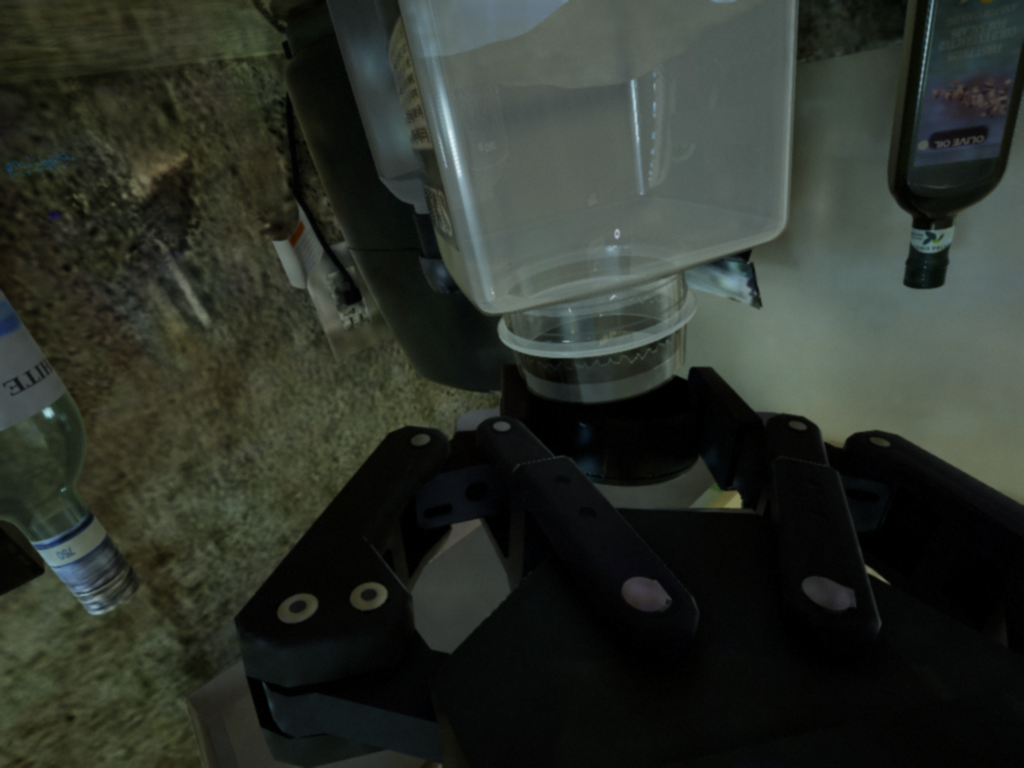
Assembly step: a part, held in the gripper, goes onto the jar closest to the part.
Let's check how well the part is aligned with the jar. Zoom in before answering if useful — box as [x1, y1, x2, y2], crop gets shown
[470, 200, 790, 520]
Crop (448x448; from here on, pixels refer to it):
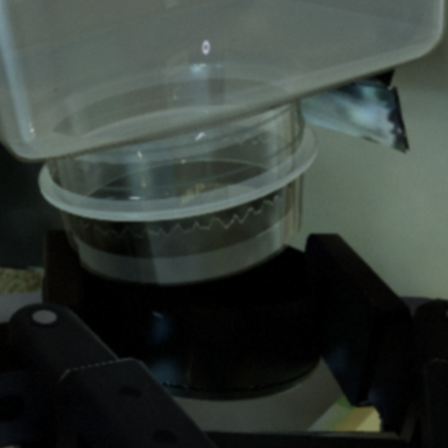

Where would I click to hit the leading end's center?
(199, 261)

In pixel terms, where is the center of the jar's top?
(182, 227)

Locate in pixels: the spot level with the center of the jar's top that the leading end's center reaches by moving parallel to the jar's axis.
(195, 228)

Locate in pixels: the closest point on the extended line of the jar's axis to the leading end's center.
(186, 260)

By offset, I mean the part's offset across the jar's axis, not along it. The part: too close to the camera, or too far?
Too close

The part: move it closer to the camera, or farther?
Farther

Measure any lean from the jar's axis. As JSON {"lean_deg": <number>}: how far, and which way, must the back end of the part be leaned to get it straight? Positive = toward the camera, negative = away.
{"lean_deg": -10}

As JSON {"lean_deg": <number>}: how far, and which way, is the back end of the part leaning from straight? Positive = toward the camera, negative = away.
{"lean_deg": 10}

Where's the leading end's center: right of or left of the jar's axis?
right

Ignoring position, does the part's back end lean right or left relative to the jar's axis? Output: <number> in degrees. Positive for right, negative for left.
-12

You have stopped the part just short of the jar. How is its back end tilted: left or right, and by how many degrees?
Left, 12°
